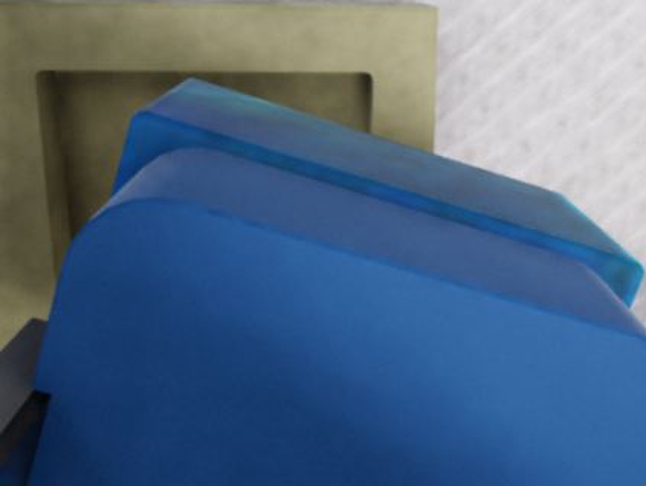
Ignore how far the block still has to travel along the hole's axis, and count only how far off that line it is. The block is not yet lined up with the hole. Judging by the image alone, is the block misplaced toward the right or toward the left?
Toward the right

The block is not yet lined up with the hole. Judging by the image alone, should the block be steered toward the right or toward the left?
Toward the left

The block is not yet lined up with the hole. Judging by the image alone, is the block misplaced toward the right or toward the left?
Toward the right

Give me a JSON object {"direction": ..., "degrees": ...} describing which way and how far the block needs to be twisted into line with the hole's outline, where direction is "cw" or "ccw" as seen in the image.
{"direction": "ccw", "degrees": 18}
